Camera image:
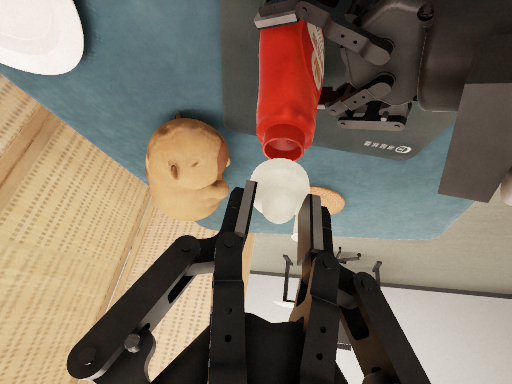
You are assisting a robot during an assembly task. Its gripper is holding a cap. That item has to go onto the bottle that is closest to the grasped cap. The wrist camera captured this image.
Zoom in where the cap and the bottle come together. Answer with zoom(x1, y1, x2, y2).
zoom(210, 80, 370, 240)
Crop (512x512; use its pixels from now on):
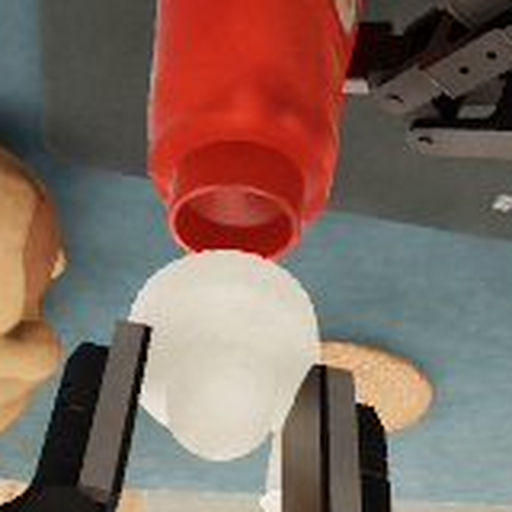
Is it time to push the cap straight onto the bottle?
Not yet. Tilt the cap's tail end 3° left and 28° farther from the camera, pivoting on its leading end. Then push it straight on.
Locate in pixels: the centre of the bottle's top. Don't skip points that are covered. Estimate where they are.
(233, 228)
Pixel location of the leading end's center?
(221, 332)
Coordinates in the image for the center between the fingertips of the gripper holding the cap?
(219, 398)
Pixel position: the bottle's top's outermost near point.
(238, 184)
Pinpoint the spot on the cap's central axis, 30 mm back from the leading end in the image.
(219, 425)
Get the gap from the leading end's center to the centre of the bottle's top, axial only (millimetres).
27 mm
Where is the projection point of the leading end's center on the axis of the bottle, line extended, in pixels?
(221, 332)
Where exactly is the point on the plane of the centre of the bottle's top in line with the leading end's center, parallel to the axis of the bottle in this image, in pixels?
(233, 228)
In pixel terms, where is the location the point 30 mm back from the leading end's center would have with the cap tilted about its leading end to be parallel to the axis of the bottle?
(206, 469)
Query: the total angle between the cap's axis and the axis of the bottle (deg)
28°
